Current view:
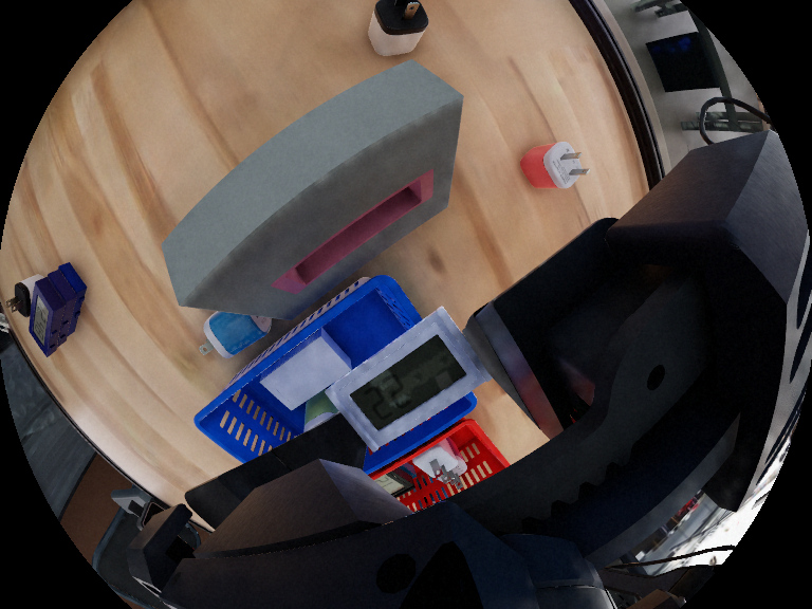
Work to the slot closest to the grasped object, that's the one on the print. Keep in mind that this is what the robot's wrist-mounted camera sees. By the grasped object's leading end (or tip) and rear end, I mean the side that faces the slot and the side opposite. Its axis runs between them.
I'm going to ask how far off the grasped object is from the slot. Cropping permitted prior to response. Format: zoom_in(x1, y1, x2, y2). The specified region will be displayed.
zoom_in(160, 110, 550, 500)
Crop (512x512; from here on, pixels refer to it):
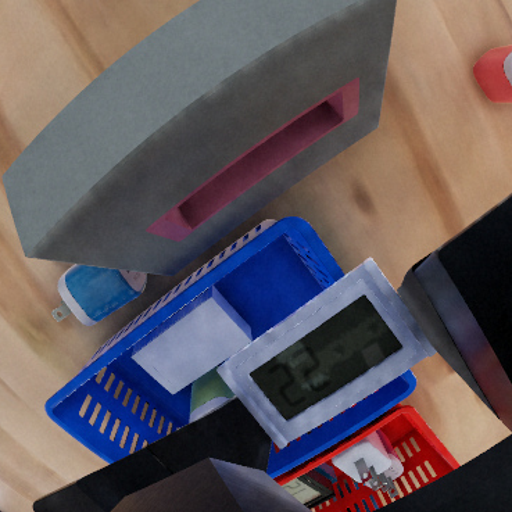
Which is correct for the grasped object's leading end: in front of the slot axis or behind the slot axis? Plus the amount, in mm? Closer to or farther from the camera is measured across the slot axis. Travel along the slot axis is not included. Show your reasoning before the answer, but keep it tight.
Leading end at (292, 314), slot at (259, 163)
Gap along the axis ≈ 42.6 mm
Pushed straight in, it lands at (218, 204)
Its miss has a component of 11.0 px away from the viewer
Scale that way ≈ 1.26 px/mm
Offset = 11.0 / 1.26 = 8.7 mm
Answer: behind, 8.7 mm
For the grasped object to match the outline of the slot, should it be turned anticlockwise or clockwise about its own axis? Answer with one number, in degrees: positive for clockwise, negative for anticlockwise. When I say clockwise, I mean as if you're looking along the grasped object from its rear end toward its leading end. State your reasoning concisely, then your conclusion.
Across its leading end, its midline runs from (223, 362) to (370, 257)
Matched to the slot, that would run from (220, 365) to (370, 257)
So it's rolled about 7° anticlockwise
Answer: 7
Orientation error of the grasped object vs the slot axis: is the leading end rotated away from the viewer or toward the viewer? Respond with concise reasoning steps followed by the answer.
If it were straight, the grasped object would be seen about 87° from end-on
It's seen about 93° from end-on
Its rear end leans 93 - 87 = 6° away from the viewer, so its leading end points toward the viewer
Answer: toward
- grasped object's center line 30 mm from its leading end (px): (350, 389)
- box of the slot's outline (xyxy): [163, 90, 343, 230]
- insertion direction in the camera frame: [-0.58, -0.80, 0.13]
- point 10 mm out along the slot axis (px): (277, 188)
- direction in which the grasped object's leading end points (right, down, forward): [-0.59, -0.81, 0.03]
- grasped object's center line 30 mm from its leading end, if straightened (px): (349, 393)
